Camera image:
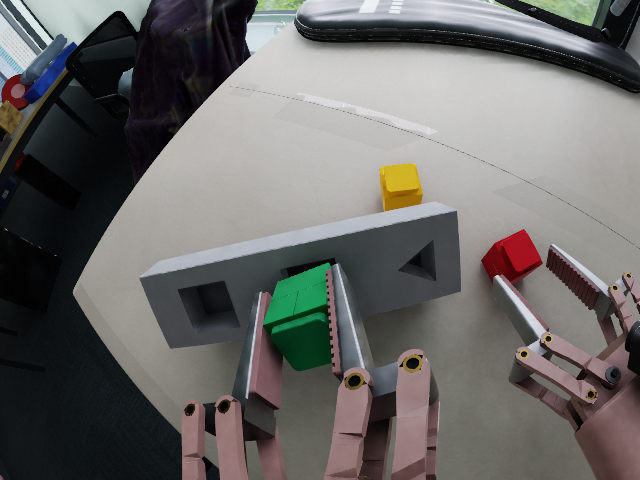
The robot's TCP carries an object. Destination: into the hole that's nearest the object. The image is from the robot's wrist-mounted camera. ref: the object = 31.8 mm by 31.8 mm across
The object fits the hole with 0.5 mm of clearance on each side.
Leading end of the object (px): (314, 295)
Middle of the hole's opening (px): (313, 289)
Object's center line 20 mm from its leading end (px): (312, 316)
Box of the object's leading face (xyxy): [277, 262, 351, 323]
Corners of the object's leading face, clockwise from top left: (277, 282), (329, 262), (351, 306), (302, 323)
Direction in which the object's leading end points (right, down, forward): [0.06, -0.39, 0.92]
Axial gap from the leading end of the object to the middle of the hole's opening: 7.6 mm
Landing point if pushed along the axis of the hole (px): (314, 289)
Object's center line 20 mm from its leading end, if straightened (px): (316, 312)
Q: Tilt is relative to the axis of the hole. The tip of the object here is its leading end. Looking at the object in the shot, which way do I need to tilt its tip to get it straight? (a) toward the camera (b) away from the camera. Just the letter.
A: b
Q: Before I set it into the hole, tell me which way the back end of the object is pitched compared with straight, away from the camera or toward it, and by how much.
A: Away from the camera by 7°
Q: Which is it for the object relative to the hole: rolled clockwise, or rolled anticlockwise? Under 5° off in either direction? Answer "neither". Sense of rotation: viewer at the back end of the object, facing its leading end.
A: Anticlockwise
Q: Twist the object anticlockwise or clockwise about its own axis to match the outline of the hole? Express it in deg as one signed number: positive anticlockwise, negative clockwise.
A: -13
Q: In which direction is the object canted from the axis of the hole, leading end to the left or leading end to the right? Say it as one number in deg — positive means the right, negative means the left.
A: +6
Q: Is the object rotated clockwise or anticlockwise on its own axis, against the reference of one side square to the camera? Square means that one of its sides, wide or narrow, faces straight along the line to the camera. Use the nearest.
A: Anticlockwise
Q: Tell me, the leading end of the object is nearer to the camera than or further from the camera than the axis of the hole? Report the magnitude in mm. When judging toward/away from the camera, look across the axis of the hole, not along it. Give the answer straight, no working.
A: 0.3 mm further
